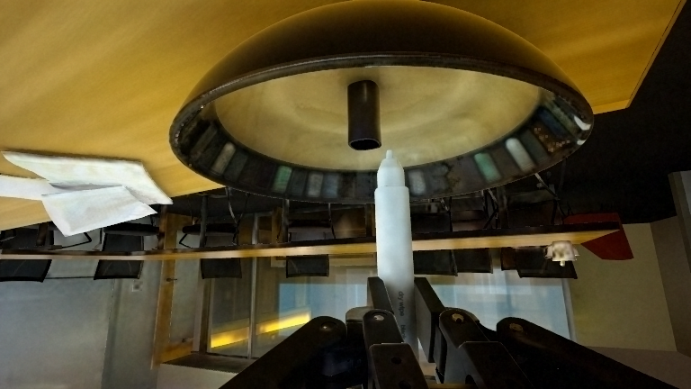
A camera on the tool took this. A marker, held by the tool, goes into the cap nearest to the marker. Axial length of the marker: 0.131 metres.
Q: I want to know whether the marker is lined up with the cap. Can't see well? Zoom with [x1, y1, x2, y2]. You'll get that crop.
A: [340, 100, 470, 230]
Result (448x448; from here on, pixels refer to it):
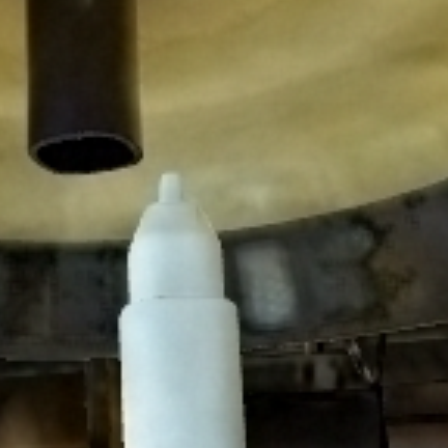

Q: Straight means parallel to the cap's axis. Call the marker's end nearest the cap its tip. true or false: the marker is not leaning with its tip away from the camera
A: false

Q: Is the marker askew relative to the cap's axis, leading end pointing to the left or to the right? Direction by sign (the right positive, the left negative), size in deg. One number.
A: 0

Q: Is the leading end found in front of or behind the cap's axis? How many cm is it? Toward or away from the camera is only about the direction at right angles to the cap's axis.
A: Behind, 0.4 cm

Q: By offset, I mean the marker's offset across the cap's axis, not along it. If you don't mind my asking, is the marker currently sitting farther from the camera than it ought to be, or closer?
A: farther

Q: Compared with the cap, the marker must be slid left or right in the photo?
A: Left

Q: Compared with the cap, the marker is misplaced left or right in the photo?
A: Right
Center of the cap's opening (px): (85, 154)
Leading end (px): (170, 173)
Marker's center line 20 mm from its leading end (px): (175, 286)
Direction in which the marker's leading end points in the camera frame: [0.00, -0.94, 0.34]
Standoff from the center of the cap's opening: 0.2 cm
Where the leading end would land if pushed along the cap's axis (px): (169, 159)
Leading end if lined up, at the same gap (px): (86, 169)
